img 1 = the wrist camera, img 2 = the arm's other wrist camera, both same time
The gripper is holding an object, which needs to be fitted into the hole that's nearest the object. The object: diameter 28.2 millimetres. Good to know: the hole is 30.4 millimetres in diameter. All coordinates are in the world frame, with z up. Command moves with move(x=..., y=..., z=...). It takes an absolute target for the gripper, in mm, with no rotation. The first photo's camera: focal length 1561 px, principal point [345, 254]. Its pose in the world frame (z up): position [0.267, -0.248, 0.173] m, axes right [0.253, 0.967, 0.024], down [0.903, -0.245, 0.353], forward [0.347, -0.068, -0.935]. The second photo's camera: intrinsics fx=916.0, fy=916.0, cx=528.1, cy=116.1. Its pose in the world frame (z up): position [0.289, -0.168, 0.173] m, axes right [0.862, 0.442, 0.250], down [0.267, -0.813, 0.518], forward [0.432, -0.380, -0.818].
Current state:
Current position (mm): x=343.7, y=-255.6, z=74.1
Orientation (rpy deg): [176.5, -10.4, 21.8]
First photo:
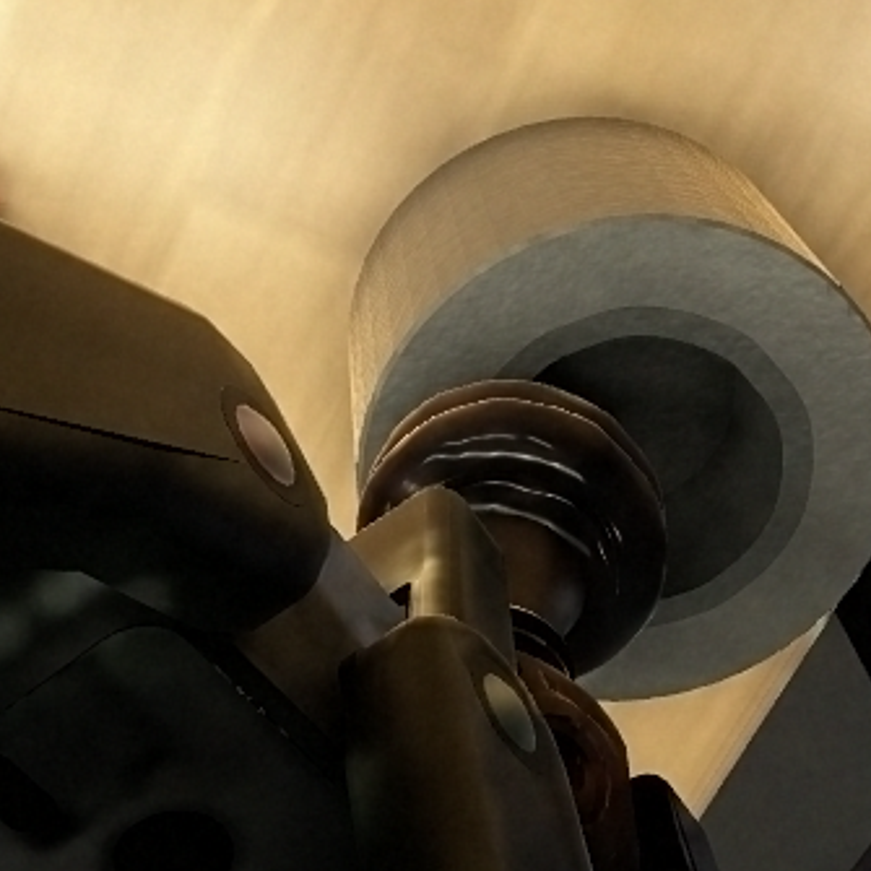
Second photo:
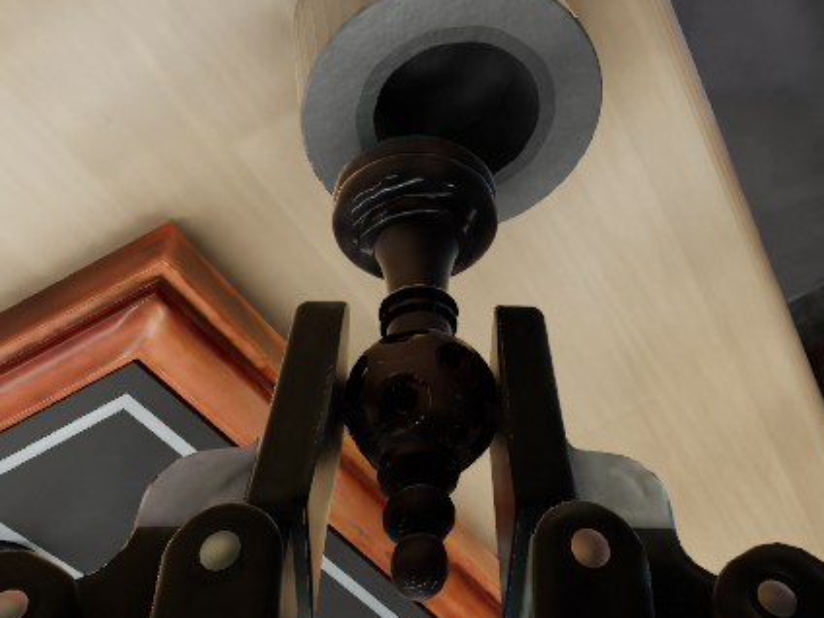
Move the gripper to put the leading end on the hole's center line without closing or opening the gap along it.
move(x=348.2, y=-243.2, z=74.1)

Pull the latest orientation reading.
[176.5, -10.4, 21.8]
